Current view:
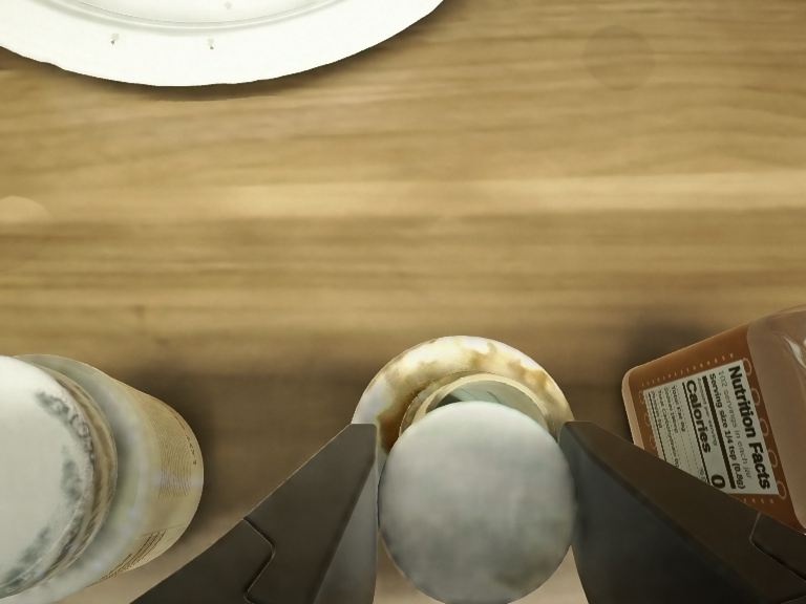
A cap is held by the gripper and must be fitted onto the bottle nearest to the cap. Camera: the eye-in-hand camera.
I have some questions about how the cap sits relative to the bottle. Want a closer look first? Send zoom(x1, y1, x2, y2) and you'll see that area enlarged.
zoom(300, 264, 640, 604)
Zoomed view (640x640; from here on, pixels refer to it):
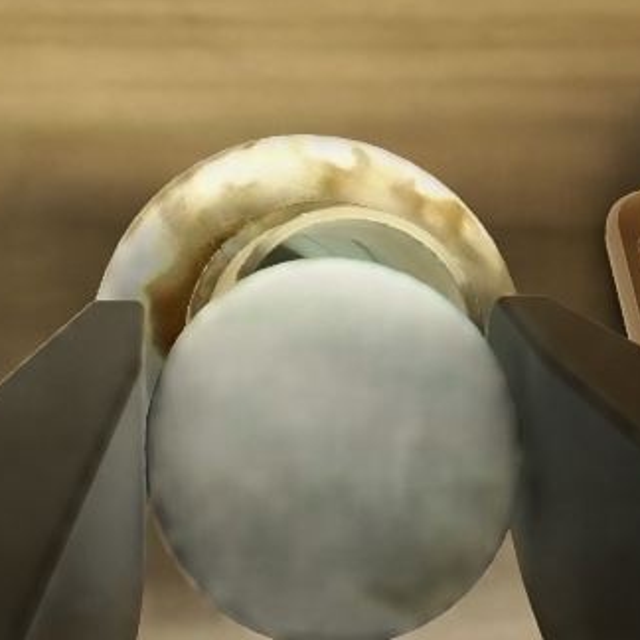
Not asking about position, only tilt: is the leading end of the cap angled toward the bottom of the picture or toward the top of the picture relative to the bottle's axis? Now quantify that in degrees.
down, 5°
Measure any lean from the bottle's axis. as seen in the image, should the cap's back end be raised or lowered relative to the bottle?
it should be lowered.
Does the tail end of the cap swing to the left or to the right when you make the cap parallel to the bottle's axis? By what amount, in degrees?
right, 4°
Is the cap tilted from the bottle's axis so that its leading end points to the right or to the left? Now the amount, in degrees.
right, 4°
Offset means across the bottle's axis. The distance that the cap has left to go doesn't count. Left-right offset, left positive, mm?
3.6 mm
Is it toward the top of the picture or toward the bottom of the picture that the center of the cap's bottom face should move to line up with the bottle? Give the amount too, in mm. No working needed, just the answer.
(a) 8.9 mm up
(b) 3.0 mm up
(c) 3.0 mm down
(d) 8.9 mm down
a
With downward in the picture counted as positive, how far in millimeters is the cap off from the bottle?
+8.9 mm
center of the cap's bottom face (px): (320, 454)
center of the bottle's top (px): (354, 338)
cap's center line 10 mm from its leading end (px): (332, 444)
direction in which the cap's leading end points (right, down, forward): [0.00, 0.32, 0.95]
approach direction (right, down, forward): [-0.08, 0.23, 0.97]
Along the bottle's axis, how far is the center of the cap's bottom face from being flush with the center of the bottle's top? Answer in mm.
Hard to tell from nearly end-on: roughly 0 to 10 mm. A side view would settle it.
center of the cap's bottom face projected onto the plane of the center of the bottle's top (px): (312, 452)
